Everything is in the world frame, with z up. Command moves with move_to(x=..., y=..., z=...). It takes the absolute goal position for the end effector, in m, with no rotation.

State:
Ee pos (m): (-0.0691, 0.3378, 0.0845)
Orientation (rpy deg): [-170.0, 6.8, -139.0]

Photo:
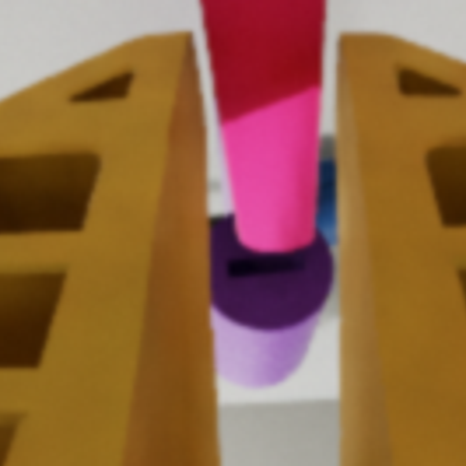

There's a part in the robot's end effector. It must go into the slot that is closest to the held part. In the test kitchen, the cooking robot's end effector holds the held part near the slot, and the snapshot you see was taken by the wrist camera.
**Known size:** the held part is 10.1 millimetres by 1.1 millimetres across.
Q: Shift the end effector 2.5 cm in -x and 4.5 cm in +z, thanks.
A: move_to(x=-0.0941, y=0.3378, z=0.1295)
